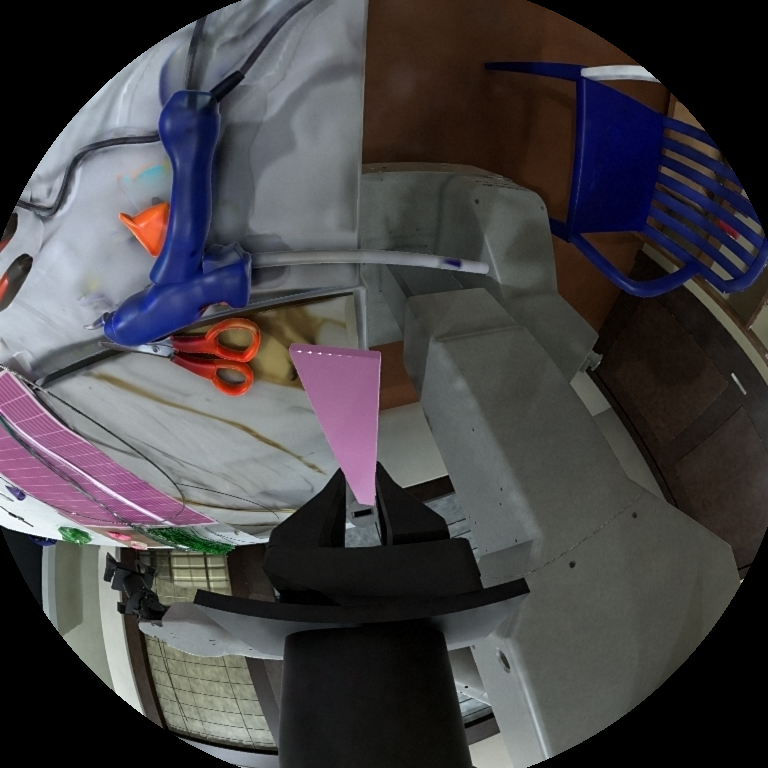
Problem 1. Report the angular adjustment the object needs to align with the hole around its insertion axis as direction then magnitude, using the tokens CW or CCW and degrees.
CCW 21
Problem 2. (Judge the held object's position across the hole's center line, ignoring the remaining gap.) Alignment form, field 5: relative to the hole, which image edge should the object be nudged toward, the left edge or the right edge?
Left edge
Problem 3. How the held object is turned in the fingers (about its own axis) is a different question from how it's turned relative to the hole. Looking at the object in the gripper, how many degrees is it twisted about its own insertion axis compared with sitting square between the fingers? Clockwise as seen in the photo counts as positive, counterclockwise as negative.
12°
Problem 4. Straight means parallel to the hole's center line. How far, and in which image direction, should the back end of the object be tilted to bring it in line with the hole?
2° to the right
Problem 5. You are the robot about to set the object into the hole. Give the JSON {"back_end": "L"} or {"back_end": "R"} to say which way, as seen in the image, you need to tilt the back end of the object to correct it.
{"back_end": "R"}
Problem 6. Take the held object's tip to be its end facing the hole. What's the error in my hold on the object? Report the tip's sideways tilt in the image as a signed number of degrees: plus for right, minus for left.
2°
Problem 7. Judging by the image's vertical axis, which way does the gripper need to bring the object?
Down
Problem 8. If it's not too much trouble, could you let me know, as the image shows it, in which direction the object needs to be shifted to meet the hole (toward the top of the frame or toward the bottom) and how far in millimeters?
Toward the bottom of the frame, 13 mm
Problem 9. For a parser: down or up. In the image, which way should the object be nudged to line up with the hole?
down
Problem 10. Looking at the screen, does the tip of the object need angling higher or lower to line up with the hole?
Higher
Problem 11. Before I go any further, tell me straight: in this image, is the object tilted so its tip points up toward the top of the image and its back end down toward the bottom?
No
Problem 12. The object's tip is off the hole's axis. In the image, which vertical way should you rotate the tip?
Up
